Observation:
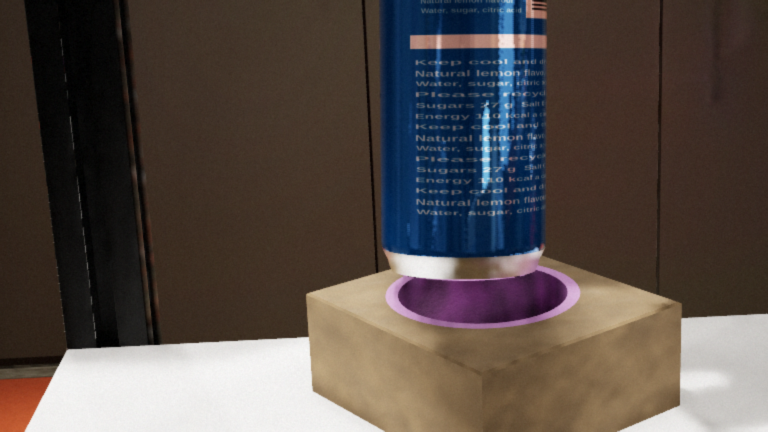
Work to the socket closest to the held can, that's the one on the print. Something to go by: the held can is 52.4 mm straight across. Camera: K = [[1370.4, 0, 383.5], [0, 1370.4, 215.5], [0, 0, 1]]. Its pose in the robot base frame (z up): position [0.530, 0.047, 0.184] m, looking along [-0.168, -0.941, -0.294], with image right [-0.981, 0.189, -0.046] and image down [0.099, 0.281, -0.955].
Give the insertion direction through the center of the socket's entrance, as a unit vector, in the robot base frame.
[0.00, 0.00, -1.00]
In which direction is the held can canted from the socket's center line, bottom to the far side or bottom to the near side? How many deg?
11° to the near side
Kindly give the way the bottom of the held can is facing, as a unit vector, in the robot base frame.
[0.07, 0.18, -0.98]
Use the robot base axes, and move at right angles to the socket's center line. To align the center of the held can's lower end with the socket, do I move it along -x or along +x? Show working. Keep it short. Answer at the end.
Move right ≈ 5.9 mm, along [-0.97, 0.24, 0.00]
Move to the far side ≈ 3.5 mm, along [-0.24, -0.97, 0.00]
x: 5.9 × -0.97 + 3.5 × -0.24 = -6.6 mm
Answer: -x
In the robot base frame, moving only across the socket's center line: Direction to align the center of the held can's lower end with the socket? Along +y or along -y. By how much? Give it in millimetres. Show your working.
Move right ≈ 5.9 mm, along [-0.97, 0.24, 0.00]
Move to the far side ≈ 3.5 mm, along [-0.24, -0.97, 0.00]
y: 5.9 × 0.24 + 3.5 × -0.97 = -2.0 mm
Answer: 2.0 mm -y
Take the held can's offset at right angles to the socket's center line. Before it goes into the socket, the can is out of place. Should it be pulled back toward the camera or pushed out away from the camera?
Pushed out
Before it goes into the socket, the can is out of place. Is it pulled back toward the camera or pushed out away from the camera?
Pulled back
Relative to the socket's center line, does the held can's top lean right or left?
Right
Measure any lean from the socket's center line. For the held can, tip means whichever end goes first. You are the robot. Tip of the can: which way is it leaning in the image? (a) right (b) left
b
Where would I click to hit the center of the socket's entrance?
(482, 292)
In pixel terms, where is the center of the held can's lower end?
(463, 270)
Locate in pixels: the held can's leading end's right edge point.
(537, 270)
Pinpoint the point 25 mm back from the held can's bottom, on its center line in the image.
(463, 192)
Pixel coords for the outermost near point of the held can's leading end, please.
(463, 281)
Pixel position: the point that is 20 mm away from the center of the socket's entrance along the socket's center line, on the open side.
(480, 233)
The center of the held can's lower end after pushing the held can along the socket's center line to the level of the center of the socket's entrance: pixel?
(464, 296)
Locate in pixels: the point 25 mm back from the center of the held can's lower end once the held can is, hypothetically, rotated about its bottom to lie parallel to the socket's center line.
(461, 195)
